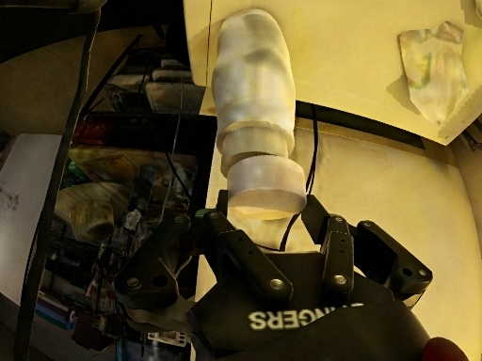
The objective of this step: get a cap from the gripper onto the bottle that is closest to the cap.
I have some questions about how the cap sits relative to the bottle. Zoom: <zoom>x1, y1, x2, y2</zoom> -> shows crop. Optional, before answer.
<zoom>130, 70, 310, 250</zoom>
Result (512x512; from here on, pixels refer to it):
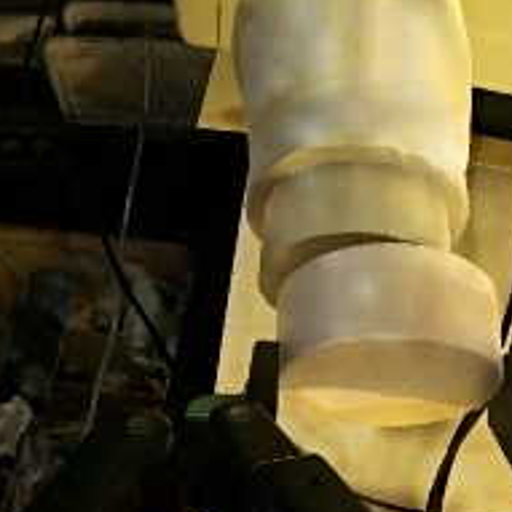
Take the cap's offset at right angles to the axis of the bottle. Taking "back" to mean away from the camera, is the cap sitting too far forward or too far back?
too far back
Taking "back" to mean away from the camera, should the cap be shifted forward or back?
forward
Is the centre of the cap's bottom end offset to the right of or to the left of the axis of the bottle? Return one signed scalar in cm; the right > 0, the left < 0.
+0.89
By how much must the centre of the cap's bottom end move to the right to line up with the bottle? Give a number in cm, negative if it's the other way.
-0.89
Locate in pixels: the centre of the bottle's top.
[355, 289]
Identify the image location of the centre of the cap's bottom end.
[387, 303]
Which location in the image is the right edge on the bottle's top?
[454, 290]
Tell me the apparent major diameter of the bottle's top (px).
196 px
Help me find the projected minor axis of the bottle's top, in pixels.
99 px
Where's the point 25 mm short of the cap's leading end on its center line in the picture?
[388, 385]
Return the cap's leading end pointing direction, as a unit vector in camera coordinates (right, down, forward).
[0.03, -0.87, 0.49]
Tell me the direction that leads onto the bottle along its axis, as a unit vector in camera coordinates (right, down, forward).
[0.05, -0.88, 0.47]
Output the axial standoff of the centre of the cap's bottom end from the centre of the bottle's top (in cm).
0.33 cm
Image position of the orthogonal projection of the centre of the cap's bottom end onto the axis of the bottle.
[355, 299]
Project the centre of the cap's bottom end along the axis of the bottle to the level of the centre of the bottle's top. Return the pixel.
[387, 293]
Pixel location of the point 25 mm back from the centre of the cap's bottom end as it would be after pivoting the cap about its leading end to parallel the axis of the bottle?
[387, 385]
